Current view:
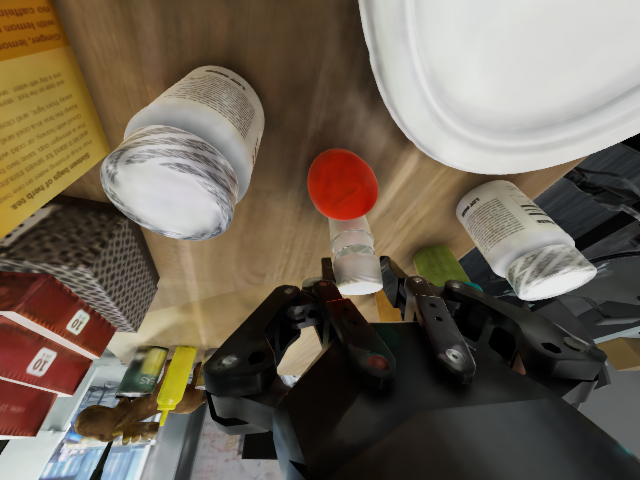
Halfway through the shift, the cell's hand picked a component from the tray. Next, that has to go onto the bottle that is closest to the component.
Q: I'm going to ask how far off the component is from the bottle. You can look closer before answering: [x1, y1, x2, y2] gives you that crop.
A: [300, 210, 400, 310]
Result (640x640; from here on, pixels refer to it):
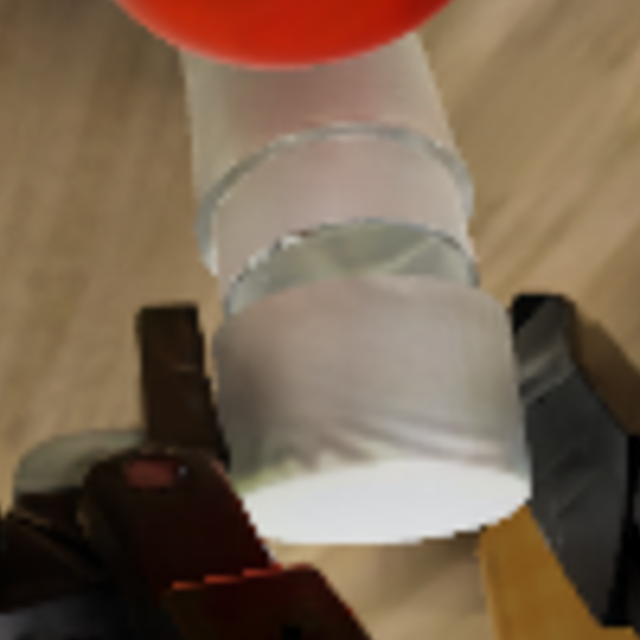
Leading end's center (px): (357, 334)
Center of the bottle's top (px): (350, 303)
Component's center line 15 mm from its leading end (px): (372, 466)
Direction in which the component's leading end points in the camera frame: [-0.04, -0.89, 0.46]
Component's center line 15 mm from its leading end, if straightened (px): (379, 451)
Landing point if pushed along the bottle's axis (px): (349, 293)
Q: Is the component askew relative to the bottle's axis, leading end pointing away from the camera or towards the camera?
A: Towards
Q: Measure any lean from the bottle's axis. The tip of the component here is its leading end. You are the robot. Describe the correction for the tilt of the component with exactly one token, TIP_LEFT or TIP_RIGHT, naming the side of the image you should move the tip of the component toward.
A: TIP_LEFT
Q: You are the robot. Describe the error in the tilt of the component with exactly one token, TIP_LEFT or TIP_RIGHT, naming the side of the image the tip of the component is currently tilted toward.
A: TIP_RIGHT
